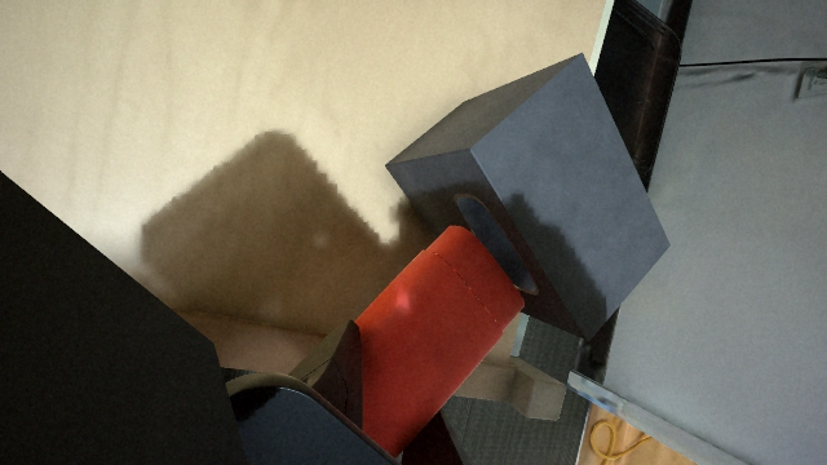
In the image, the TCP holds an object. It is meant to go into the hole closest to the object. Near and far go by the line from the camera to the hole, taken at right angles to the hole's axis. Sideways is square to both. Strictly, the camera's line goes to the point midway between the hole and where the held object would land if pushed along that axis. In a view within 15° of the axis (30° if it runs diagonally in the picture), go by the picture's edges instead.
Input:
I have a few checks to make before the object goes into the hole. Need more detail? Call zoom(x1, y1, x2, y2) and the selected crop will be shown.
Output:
zoom(290, 100, 610, 420)
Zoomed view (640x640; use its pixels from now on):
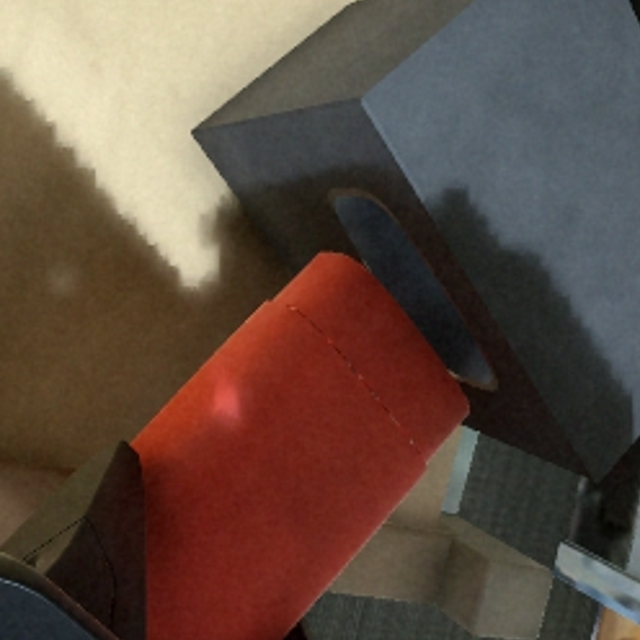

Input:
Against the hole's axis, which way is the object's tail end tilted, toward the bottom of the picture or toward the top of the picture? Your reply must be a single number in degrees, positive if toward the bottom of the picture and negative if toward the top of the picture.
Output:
3

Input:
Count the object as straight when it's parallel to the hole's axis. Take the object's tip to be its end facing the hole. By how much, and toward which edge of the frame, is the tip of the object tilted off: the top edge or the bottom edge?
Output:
3° toward the top edge

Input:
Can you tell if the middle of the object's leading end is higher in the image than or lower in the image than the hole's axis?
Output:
lower

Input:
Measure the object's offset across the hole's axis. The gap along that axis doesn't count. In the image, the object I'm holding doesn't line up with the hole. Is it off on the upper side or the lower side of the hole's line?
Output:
lower

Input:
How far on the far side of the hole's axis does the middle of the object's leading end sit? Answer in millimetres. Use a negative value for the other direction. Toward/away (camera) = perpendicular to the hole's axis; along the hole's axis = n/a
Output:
6

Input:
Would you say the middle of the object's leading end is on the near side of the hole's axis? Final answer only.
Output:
no

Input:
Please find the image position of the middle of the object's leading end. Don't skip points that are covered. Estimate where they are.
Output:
(396, 332)

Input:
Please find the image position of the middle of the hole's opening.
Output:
(412, 292)

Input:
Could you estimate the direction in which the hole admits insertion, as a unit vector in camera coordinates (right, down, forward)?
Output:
[0.72, -0.64, 0.26]

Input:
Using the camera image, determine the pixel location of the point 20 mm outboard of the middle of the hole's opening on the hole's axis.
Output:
(334, 368)

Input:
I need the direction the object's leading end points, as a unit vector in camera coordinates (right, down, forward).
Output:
[0.69, -0.68, 0.26]

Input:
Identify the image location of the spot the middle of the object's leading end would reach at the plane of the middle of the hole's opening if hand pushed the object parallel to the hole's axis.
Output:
(416, 313)

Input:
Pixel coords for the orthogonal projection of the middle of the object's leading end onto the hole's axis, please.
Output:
(392, 312)
